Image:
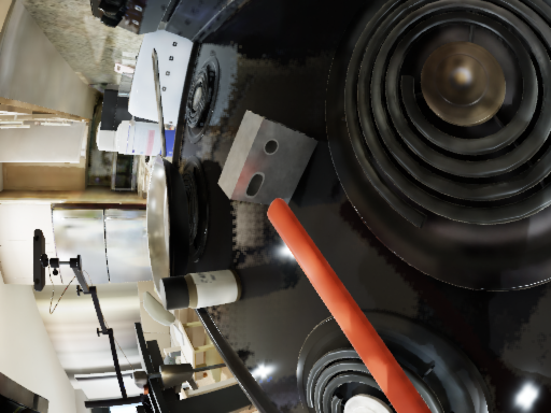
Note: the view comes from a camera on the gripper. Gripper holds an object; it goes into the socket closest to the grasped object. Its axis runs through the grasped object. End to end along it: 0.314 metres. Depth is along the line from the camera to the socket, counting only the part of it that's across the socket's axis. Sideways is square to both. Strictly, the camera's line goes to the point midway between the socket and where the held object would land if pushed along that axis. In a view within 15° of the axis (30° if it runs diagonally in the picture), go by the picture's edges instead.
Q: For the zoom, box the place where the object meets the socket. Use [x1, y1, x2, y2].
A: [210, 150, 320, 260]
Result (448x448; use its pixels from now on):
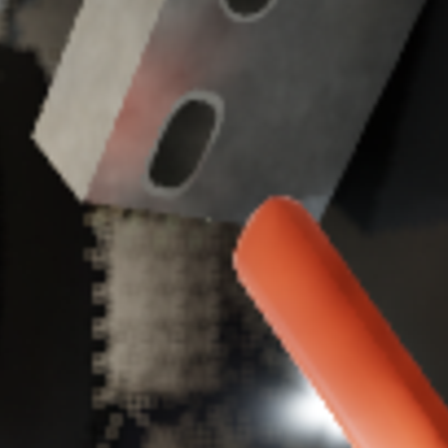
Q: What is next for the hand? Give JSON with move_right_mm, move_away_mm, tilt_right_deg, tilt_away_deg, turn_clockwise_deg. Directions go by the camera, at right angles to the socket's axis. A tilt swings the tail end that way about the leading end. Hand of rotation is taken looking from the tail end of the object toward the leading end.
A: {"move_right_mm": 0.3, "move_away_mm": -8.6, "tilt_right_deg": 8, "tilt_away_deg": -2, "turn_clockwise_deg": 0}
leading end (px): (258, 222)
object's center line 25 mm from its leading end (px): (324, 318)
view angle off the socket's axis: 38.6°
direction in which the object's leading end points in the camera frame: [-0.42, -0.61, 0.67]
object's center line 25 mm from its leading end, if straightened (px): (338, 301)
